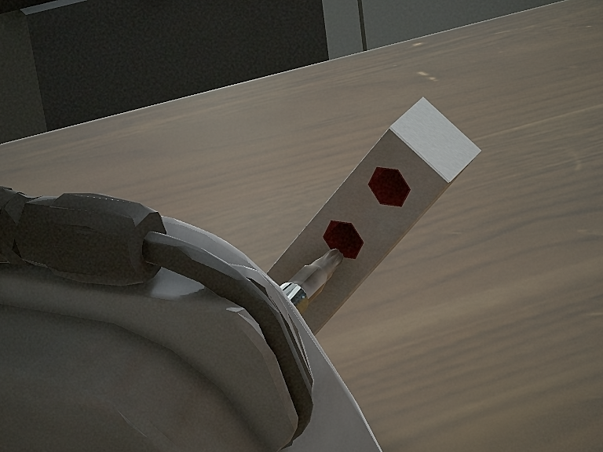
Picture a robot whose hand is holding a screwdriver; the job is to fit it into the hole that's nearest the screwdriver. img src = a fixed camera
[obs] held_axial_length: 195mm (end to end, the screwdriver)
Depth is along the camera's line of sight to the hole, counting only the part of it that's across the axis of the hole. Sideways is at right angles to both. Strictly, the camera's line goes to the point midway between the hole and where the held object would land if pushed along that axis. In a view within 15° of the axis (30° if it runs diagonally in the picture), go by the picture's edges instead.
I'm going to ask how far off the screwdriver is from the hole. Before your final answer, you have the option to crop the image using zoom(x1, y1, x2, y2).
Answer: zoom(260, 210, 380, 330)
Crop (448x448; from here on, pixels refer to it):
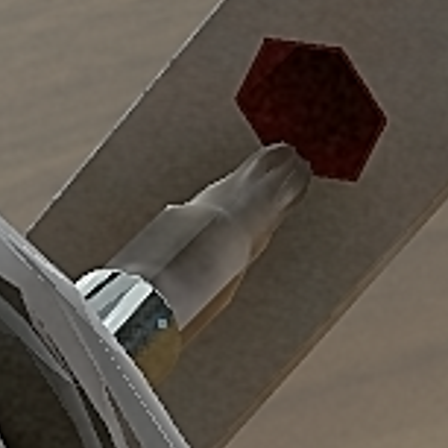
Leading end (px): (293, 161)
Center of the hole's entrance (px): (310, 110)
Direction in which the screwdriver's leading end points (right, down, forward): [0.46, -0.42, 0.78]
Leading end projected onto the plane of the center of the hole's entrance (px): (317, 138)
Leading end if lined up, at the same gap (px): (286, 133)
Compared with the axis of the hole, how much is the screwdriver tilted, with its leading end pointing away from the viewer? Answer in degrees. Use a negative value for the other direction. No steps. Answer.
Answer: 0
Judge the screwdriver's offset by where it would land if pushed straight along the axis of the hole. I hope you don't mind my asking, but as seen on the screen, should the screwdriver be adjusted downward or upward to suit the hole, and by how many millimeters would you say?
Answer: Upward, 1.7 mm
